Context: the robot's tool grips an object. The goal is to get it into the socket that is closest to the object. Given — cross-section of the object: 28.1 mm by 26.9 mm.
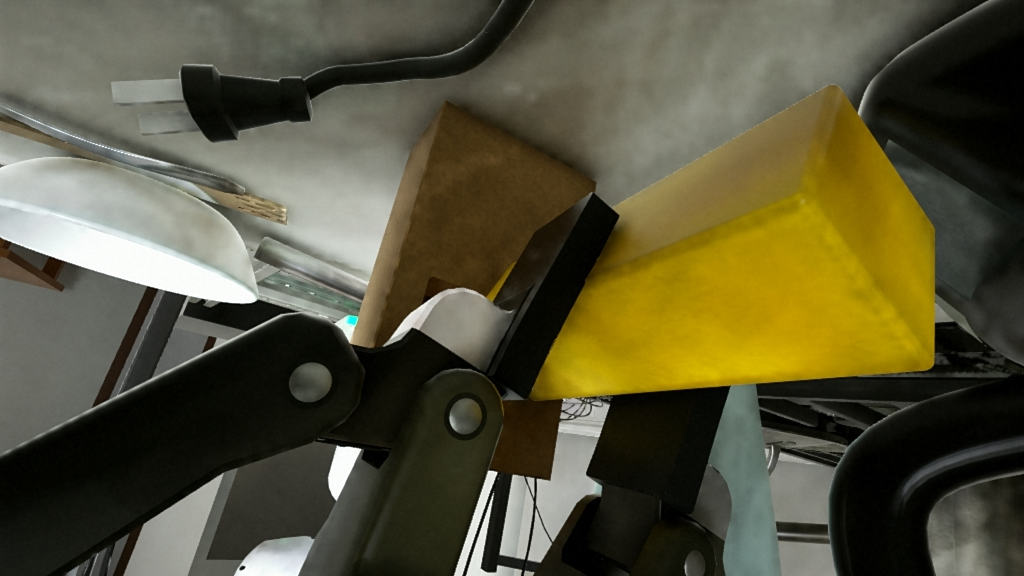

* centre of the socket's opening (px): [468, 344]
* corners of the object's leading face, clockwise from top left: [510, 262], [576, 328], [533, 403], [457, 333]
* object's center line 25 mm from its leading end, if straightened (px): [578, 319]
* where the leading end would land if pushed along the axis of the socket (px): [508, 333]

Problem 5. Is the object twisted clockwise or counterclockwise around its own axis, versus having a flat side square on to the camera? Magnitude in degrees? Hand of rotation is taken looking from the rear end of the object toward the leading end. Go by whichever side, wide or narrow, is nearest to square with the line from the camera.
33° counterclockwise

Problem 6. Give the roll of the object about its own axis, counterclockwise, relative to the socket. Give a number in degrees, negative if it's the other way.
-25

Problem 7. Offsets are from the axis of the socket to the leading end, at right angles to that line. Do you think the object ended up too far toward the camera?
No

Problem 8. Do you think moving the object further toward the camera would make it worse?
No

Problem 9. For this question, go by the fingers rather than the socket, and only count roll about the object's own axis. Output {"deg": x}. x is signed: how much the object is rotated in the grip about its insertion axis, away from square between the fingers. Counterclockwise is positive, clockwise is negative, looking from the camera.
{"deg": -6}

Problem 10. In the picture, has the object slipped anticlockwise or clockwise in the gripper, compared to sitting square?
clockwise

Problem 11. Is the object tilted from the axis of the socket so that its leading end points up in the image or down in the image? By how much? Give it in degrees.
4° down

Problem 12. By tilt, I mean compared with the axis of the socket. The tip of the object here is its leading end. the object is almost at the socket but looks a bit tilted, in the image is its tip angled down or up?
its tip is angled down.

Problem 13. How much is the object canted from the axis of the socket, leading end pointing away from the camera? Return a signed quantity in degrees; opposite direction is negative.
-3

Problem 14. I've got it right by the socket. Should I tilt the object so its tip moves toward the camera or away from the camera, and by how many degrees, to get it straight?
Tip away from the camera, 3°
